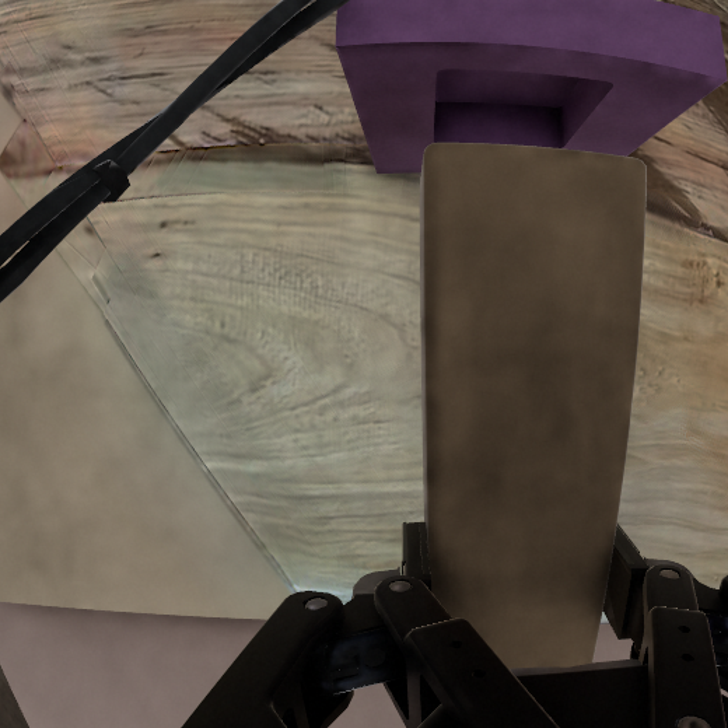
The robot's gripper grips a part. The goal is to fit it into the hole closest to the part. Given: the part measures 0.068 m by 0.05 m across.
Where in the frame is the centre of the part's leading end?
(514, 167)

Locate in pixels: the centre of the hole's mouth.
(511, 114)

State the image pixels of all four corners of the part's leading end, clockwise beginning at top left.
(425, 140), (648, 157), (569, 187), (420, 181)

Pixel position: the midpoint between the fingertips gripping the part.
(507, 544)

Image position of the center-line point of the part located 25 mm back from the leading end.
(513, 254)

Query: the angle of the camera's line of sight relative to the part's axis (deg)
80.4

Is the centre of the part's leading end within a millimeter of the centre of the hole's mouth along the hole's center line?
No

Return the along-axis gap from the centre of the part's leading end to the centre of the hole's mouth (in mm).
30.6

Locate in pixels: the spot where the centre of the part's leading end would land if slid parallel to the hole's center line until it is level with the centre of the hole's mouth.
(511, 71)

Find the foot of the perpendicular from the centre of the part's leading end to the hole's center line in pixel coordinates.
(512, 196)

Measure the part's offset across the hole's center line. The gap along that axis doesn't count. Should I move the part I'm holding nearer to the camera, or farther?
I should move it farther.

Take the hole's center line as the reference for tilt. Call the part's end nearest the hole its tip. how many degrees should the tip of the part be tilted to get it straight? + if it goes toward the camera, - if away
-7.2°

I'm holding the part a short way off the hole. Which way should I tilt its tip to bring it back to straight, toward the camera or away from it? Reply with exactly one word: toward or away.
away

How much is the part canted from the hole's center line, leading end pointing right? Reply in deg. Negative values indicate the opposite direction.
1.2

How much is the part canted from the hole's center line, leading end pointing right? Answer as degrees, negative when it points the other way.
1.2
